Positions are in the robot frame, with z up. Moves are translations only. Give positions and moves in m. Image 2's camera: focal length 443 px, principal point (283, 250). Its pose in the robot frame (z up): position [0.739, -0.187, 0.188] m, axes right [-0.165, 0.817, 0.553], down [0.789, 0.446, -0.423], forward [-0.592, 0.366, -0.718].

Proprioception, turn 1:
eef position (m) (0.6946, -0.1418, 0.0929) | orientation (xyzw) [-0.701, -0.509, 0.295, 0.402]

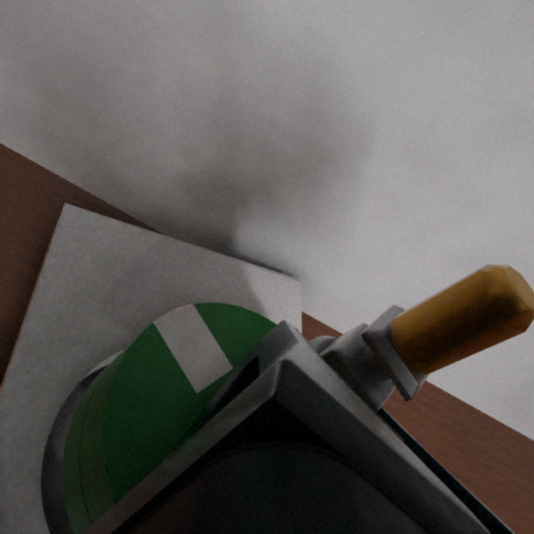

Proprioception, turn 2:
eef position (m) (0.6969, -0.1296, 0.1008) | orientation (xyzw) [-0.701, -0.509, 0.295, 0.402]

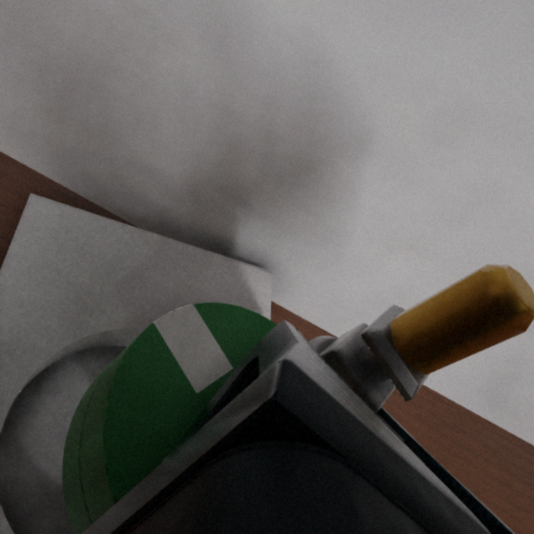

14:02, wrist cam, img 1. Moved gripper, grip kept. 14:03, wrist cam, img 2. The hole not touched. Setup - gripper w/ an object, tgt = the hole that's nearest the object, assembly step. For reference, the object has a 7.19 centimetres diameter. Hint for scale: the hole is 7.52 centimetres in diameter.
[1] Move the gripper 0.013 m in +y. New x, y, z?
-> (0.6969, -0.1166, 0.1008)
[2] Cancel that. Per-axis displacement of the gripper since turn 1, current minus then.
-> (0.0023, 0.0122, 0.0079)
